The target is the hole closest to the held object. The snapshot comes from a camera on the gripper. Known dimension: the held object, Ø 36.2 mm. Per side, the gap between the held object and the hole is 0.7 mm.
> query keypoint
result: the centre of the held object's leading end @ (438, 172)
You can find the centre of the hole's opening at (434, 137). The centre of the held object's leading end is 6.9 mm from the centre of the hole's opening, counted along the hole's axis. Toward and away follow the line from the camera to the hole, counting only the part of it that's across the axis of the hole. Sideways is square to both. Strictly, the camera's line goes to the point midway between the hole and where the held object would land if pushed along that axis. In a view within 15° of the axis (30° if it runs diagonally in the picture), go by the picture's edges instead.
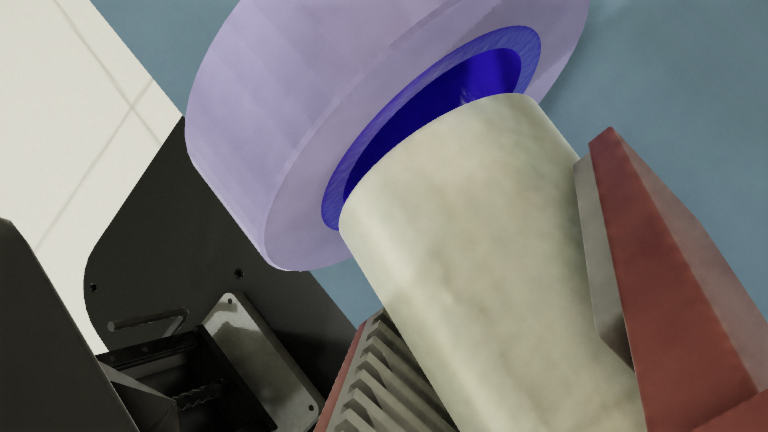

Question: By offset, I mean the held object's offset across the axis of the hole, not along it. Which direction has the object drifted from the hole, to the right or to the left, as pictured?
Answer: It has drifted to the left.

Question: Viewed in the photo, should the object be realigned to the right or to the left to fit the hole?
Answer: Right

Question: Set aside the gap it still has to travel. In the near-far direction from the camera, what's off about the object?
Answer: It's too near the camera.

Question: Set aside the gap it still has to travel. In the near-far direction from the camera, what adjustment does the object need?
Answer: Move it farther from the camera.

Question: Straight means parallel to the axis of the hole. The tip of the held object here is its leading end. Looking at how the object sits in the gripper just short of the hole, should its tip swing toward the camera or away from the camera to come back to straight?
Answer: Its tip should swing 4° toward the camera.

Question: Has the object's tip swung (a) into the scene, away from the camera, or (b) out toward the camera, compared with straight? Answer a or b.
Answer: a

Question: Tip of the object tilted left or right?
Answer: Right

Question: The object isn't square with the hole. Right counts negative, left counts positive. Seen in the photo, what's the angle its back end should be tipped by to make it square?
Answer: -7°

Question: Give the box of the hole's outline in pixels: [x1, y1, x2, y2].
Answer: [343, 48, 521, 214]

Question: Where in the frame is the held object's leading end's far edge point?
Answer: (464, 200)

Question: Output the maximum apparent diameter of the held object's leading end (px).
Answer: 236 px

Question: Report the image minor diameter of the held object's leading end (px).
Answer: 86 px

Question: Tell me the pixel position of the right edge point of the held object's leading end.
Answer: (535, 102)

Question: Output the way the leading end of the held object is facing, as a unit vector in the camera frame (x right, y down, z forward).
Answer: [-0.50, -0.79, 0.36]

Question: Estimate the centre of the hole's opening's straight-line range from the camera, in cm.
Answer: 12.2 cm

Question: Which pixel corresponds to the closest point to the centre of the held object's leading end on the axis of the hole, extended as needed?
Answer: (461, 166)

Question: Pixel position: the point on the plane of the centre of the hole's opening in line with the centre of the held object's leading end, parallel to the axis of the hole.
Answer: (411, 141)

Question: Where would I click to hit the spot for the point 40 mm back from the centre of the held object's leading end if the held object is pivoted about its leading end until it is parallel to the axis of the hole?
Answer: (621, 377)
